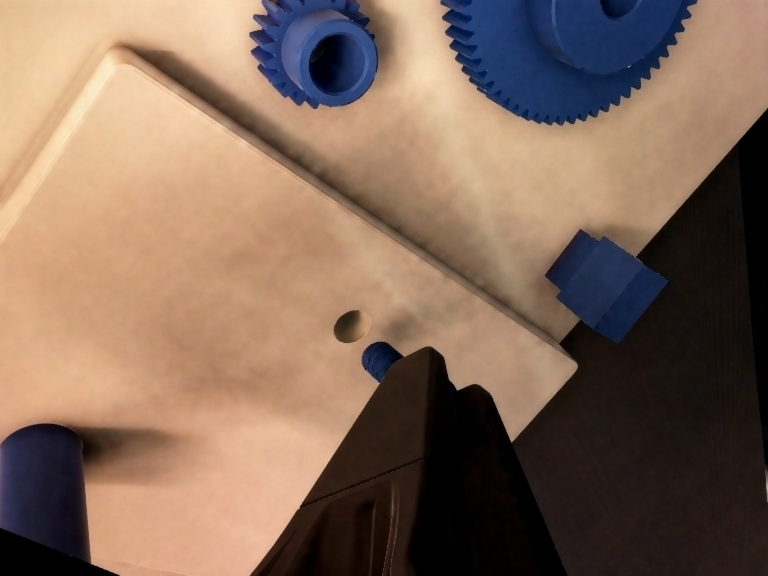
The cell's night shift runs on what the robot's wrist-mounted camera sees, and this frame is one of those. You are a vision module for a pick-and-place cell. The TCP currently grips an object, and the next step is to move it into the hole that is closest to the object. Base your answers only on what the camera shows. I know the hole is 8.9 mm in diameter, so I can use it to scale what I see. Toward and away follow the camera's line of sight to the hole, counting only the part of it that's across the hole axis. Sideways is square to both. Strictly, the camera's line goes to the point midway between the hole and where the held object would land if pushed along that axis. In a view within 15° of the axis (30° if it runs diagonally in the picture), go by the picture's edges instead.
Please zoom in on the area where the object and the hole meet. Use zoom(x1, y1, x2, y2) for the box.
zoom(320, 300, 440, 420)
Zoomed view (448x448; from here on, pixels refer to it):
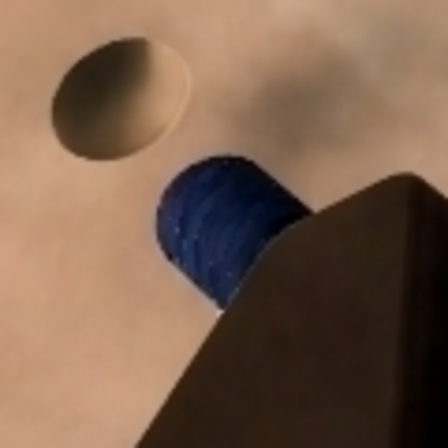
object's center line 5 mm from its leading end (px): [244, 241]
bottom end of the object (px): [212, 212]
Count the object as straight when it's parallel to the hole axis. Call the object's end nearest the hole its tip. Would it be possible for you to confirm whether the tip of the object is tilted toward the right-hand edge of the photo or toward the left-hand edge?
It is tilted toward the left-hand edge.
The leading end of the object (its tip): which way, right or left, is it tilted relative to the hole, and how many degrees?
Left, 8°
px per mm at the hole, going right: 15.8
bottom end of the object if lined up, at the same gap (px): [156, 155]
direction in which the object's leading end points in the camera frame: [-0.41, -0.28, 0.87]
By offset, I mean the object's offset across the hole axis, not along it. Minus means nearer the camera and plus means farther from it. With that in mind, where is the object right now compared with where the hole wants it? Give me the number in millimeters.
+6.5 mm
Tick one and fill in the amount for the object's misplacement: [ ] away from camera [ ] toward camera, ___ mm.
Away from camera, 6.5 mm
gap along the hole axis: 6.2 mm
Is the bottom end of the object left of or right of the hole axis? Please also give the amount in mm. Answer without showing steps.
1.0 mm right
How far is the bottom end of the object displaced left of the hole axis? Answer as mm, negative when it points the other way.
-1.0
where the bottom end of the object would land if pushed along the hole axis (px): [176, 157]
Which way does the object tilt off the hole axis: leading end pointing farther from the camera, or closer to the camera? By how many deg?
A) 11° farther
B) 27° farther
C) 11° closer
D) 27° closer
A
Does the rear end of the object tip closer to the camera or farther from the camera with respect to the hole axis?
closer
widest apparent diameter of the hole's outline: 143 px
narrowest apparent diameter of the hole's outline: 108 px
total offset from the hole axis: 6.6 mm
